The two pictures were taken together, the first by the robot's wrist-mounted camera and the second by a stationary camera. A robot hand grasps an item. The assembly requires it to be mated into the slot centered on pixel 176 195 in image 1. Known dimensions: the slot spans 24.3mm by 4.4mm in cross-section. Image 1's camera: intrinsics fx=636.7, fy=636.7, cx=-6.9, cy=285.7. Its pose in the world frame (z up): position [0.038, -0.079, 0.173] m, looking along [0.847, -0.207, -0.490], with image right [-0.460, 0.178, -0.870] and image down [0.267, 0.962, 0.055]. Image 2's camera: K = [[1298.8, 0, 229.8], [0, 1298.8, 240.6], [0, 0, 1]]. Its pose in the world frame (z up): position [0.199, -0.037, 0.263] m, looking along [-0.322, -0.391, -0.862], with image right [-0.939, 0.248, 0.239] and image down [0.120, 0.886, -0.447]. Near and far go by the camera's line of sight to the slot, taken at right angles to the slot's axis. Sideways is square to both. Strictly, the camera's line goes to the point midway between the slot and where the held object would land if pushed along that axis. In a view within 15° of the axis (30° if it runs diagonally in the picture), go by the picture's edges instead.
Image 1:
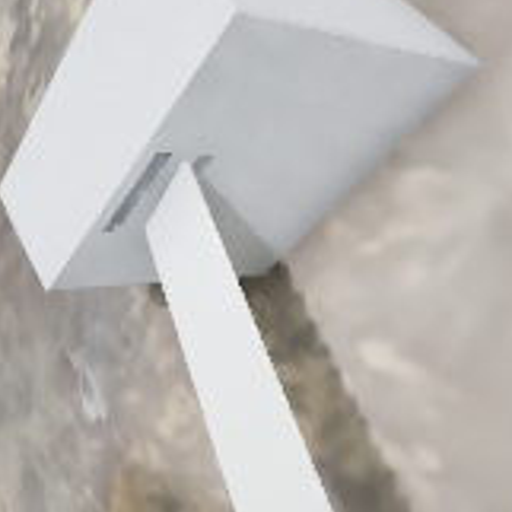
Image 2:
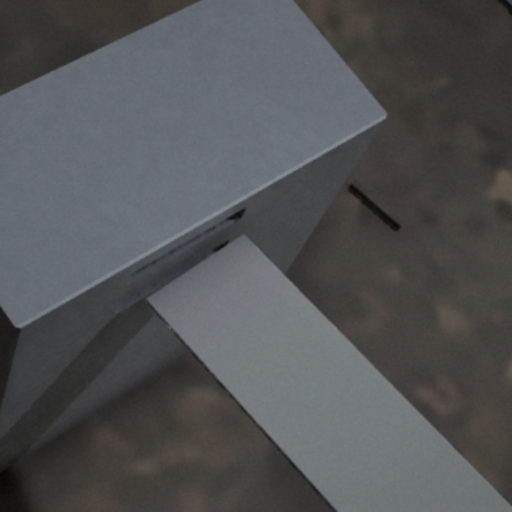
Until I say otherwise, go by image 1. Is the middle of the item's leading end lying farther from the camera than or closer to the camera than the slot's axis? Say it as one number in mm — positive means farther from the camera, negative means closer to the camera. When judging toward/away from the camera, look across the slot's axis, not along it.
-6.0
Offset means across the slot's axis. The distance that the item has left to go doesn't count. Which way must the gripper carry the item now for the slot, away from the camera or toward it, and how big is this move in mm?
Away from the camera, 6.0 mm.
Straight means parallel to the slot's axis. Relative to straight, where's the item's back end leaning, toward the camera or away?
It's leaning toward the camera.
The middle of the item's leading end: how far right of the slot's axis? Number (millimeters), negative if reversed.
-2.2
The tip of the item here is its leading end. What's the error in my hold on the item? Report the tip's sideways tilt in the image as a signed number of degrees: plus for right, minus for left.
9.7°
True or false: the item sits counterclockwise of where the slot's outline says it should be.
True.
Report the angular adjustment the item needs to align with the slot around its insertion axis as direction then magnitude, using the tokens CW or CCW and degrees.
CW 8.5
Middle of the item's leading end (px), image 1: (165, 196)
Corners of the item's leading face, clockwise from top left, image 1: (183, 160), (188, 161), (148, 229), (144, 228)
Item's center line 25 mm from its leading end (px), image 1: (197, 285)
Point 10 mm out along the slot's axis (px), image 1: (198, 227)
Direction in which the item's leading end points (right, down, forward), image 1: [-0.09, -0.78, 0.62]
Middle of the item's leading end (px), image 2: (195, 267)
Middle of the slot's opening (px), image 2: (172, 276)
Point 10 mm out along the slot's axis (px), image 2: (206, 322)
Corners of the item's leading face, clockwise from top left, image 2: (146, 298), (242, 233), (242, 237), (146, 302)
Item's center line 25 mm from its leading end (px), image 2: (289, 366)
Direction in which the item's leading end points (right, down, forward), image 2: [-0.62, -0.63, 0.47]
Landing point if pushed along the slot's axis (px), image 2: (187, 257)
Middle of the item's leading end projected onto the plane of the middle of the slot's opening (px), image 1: (160, 189)
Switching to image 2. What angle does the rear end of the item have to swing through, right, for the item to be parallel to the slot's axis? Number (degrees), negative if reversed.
-5.6
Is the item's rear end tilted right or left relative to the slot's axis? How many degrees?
5.6 degrees right
